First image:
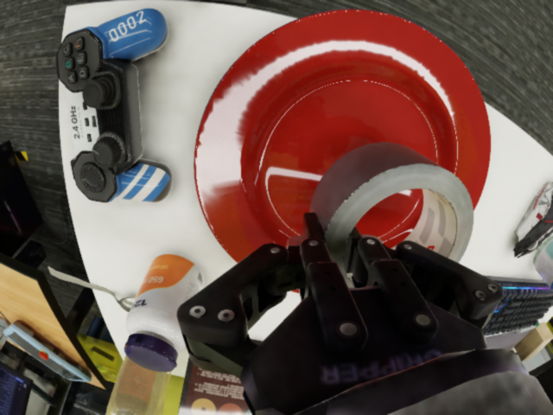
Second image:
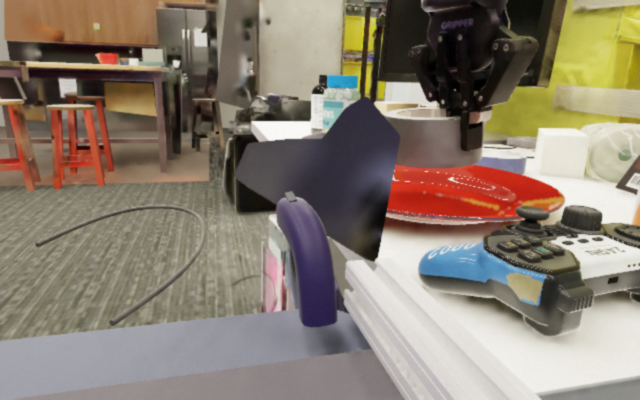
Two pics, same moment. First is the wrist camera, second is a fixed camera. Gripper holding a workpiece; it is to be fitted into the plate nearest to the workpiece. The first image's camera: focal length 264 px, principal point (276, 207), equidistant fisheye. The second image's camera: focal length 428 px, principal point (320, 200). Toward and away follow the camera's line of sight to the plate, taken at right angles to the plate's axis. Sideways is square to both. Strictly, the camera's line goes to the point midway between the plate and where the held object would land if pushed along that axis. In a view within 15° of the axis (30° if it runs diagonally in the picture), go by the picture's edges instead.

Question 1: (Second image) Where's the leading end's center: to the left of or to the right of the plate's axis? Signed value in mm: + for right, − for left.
0
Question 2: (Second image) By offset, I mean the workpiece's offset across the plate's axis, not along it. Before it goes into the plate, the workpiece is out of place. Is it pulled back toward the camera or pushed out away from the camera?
Pushed out
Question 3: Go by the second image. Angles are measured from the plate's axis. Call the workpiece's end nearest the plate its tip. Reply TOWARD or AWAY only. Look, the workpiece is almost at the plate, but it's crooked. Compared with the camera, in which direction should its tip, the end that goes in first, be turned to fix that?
TOWARD
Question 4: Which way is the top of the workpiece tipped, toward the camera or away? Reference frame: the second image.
toward
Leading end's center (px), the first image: (379, 211)
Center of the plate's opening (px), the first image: (361, 187)
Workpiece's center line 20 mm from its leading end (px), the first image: (389, 224)
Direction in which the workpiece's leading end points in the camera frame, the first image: [-0.01, -0.44, 0.90]
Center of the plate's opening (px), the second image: (428, 180)
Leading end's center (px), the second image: (431, 156)
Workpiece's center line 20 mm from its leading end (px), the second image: (431, 138)
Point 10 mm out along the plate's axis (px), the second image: (429, 171)
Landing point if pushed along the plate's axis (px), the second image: (428, 178)
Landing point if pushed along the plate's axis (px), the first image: (369, 195)
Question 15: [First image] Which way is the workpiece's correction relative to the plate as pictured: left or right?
Left
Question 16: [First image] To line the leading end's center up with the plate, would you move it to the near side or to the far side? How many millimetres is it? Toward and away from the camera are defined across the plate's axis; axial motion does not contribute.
11 mm to the near side
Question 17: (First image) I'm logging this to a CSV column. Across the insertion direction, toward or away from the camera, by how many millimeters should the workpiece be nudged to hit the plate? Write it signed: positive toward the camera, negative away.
11
